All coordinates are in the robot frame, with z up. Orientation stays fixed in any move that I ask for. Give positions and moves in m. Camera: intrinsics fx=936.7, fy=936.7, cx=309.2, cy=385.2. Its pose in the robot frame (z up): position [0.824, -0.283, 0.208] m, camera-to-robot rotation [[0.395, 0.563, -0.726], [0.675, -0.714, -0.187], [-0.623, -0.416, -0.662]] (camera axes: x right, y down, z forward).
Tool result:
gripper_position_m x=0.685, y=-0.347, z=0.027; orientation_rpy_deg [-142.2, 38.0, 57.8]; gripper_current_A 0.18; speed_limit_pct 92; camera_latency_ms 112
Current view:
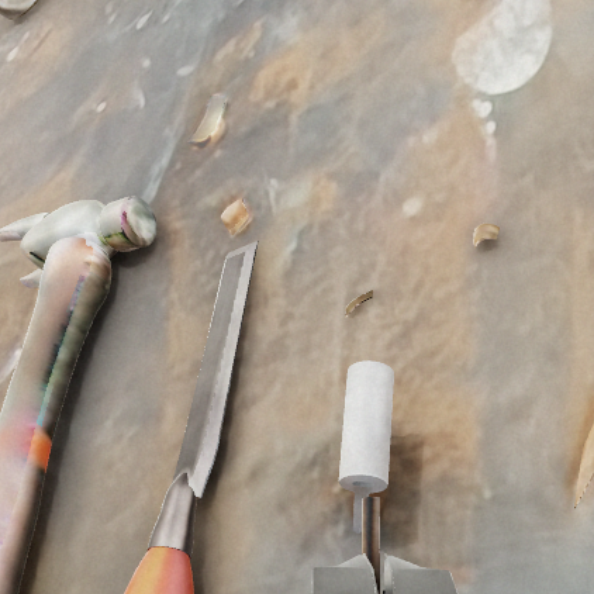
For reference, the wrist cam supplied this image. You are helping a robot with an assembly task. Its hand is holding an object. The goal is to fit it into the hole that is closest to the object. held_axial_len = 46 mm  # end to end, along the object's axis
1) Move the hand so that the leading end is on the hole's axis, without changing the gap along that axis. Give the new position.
x=0.684, y=-0.348, z=0.028
